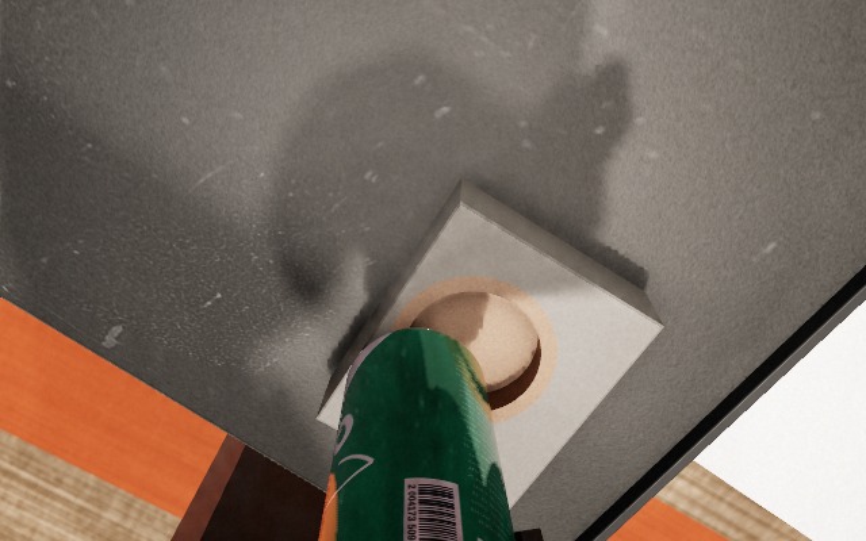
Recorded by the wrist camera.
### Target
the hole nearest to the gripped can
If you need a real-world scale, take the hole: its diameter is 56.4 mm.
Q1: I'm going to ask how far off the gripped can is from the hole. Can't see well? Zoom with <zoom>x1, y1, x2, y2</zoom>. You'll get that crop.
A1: <zoom>220, 81, 680, 541</zoom>
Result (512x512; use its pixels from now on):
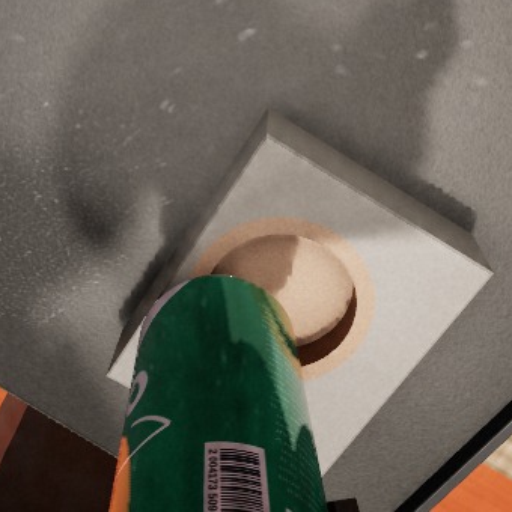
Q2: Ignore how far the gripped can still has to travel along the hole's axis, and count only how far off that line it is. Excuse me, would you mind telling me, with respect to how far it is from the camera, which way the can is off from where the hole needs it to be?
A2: Too far from the camera
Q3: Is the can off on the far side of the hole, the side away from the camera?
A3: Yes
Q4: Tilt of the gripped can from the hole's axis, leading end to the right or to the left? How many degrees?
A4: Left, 4 deg
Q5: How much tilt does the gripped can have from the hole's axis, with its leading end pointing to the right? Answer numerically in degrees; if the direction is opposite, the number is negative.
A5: -4
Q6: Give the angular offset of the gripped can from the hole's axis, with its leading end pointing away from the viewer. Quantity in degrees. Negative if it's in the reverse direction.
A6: 1
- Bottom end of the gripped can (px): (217, 334)
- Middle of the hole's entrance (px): (279, 304)
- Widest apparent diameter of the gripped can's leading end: 136 px
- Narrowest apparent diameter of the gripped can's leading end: 119 px
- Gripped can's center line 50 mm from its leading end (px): (217, 421)
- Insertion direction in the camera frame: [0.05, -0.37, 0.93]
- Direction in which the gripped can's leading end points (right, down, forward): [-0.03, -0.35, 0.93]
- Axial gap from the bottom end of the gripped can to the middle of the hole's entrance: 22 mm
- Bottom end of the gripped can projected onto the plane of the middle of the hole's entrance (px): (221, 303)
